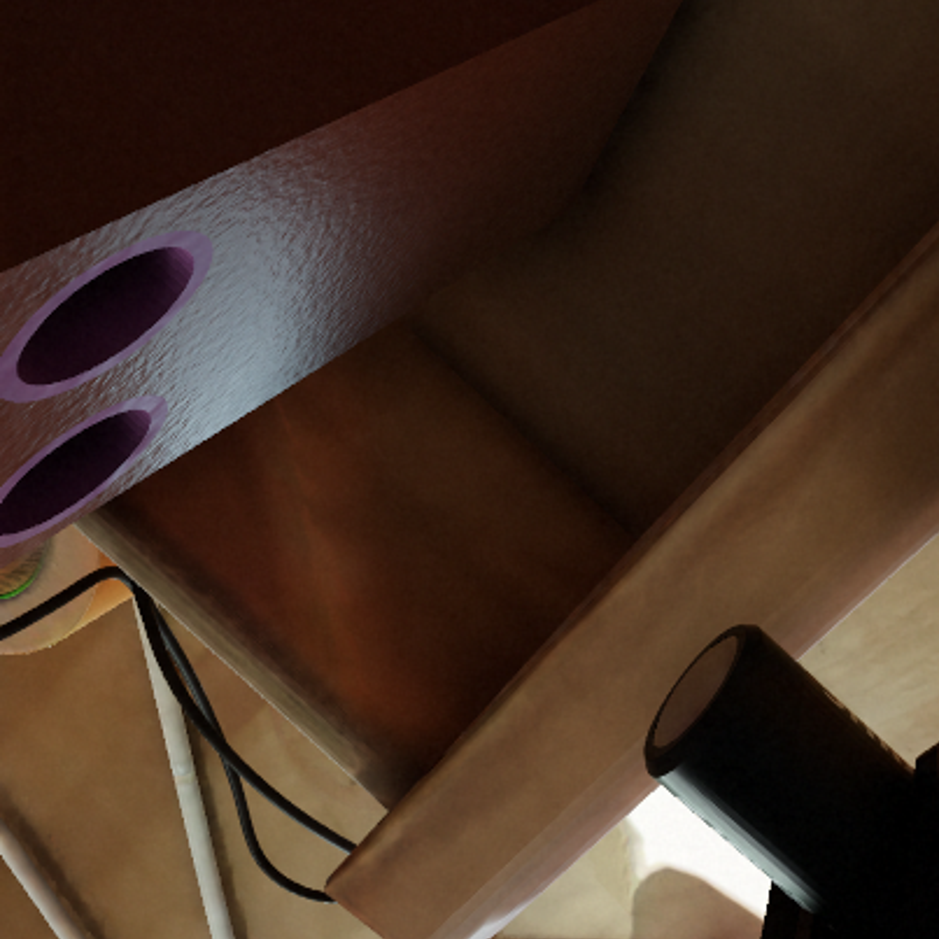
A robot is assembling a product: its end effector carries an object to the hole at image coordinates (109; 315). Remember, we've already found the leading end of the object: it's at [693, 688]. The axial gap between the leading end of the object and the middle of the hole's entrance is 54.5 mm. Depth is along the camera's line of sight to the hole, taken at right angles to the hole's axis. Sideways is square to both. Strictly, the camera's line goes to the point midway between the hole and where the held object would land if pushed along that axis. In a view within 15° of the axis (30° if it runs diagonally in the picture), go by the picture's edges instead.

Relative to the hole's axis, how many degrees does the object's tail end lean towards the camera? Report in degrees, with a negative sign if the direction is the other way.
-15
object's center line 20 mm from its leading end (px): [870, 836]
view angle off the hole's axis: 66 degrees
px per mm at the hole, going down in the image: 13.5
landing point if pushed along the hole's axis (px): [191, 237]
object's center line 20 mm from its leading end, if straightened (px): [881, 857]
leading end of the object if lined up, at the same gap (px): [618, 774]
